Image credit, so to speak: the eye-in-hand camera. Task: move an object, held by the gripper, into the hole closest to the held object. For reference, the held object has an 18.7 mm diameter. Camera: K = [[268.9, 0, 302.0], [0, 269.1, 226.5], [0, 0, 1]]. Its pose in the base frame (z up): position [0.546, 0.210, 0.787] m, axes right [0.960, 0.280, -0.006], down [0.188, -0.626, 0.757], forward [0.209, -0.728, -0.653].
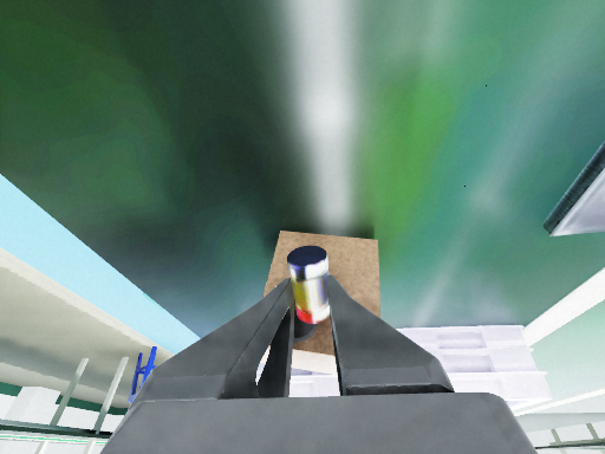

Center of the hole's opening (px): (296, 319)
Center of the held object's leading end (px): (314, 310)
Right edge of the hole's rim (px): (314, 318)
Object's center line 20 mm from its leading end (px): (310, 279)
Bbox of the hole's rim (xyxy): [278, 302, 314, 338]
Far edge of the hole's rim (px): (295, 302)
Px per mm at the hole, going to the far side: 1.8
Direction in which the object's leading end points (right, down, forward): [0.13, 0.90, 0.43]
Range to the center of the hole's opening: 15.3 cm
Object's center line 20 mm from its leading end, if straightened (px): (314, 292)
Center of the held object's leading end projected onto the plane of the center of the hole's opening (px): (314, 316)
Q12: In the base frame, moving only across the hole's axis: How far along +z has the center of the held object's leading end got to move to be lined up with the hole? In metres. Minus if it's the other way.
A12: +0.0013
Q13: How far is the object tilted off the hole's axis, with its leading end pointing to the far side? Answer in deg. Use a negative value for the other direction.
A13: -24
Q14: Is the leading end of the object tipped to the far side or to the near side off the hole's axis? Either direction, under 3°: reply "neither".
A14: Near side
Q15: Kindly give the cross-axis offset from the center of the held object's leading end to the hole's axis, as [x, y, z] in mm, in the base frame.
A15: [-9.3, -3.1, 1.3]
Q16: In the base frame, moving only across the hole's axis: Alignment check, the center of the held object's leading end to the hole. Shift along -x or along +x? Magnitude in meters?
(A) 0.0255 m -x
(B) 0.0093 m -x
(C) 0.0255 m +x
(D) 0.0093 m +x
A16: B
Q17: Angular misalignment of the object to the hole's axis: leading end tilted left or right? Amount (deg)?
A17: 4° right
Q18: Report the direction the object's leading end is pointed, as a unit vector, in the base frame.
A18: [0.38, -0.83, 0.40]
